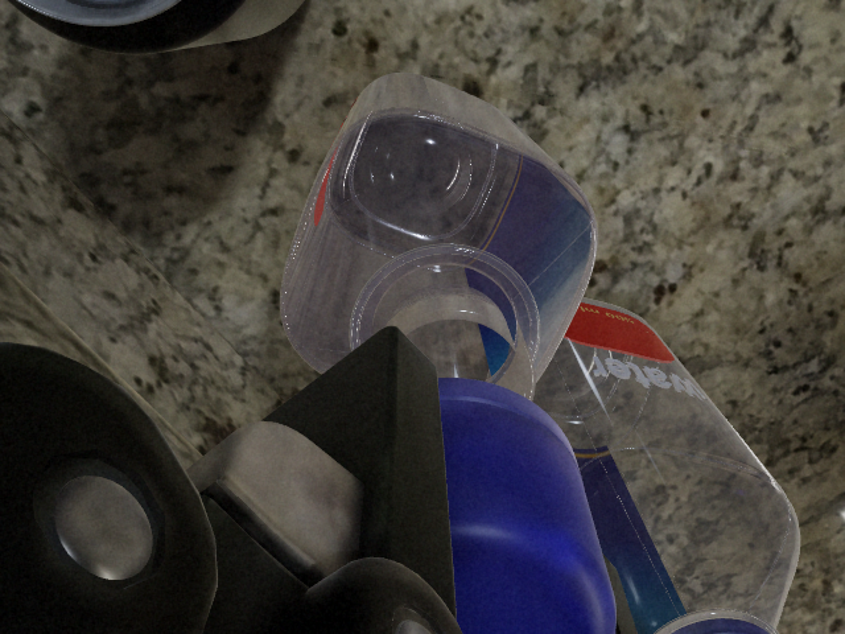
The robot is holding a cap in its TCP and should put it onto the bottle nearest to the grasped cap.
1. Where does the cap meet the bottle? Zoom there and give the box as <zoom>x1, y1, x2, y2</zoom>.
<zoom>220, 204, 650, 634</zoom>
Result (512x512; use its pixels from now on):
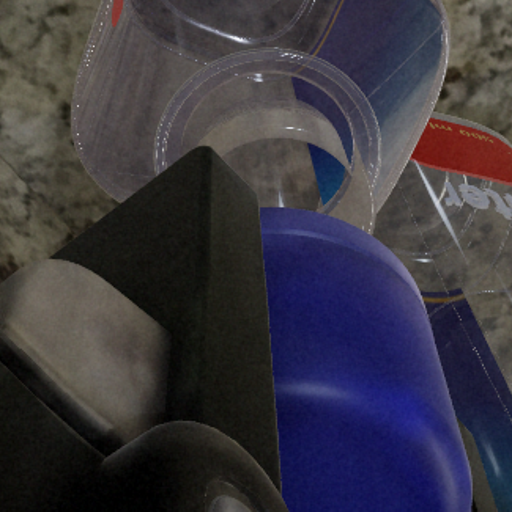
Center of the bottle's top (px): x=276, y=217
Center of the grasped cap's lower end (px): x=270, y=341
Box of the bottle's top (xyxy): [175, 123, 376, 303]
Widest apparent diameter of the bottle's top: 201 px
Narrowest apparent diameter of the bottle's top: 178 px
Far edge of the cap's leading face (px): x=285, y=457
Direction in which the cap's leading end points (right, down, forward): [0.00, -0.43, 0.90]
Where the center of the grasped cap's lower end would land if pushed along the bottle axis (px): x=258, y=215
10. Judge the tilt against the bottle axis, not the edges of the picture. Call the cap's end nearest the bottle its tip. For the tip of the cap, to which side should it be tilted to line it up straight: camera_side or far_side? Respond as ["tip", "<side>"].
["tip", "far_side"]
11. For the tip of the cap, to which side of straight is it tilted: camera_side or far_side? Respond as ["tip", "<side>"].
["tip", "camera_side"]
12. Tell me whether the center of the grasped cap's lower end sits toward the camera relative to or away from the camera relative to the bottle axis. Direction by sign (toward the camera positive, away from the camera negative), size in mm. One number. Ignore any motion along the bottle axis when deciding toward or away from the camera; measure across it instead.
0.5
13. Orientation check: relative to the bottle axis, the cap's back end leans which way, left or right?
Left
